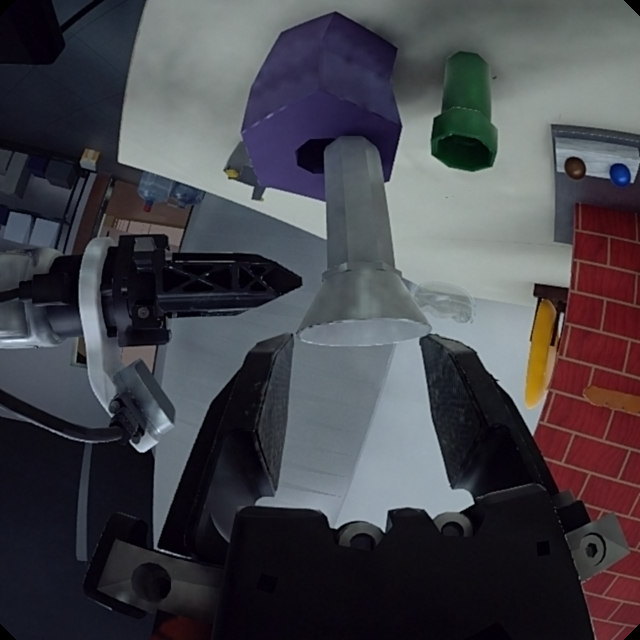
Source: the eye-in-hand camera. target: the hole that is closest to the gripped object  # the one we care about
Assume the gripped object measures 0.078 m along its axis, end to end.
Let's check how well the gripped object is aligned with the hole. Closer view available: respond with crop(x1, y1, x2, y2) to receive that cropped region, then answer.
crop(190, 60, 460, 330)
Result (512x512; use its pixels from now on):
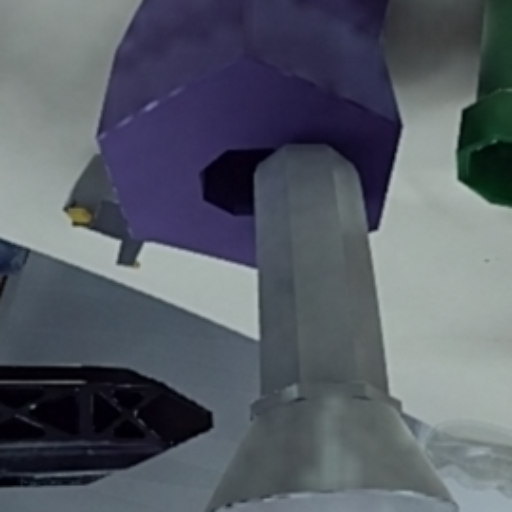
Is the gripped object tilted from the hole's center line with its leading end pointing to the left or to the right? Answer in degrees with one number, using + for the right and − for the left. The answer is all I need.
0
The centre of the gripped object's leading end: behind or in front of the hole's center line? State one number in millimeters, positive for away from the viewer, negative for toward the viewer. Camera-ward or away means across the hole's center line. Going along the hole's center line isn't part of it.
-2.8
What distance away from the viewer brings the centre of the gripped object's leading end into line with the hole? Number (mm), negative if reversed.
2.8
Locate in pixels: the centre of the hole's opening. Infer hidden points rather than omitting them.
[251, 184]
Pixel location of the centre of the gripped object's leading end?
[304, 175]
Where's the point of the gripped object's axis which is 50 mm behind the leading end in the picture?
[321, 371]
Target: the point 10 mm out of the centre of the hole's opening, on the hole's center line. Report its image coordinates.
[252, 216]
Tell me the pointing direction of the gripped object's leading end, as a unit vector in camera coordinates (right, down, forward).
[-0.01, -0.97, 0.24]
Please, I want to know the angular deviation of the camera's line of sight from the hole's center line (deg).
47°
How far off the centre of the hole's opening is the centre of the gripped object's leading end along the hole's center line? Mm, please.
0.6 mm
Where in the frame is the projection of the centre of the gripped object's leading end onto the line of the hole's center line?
[252, 186]
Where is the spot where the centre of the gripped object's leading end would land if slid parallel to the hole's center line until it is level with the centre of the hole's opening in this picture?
[304, 174]
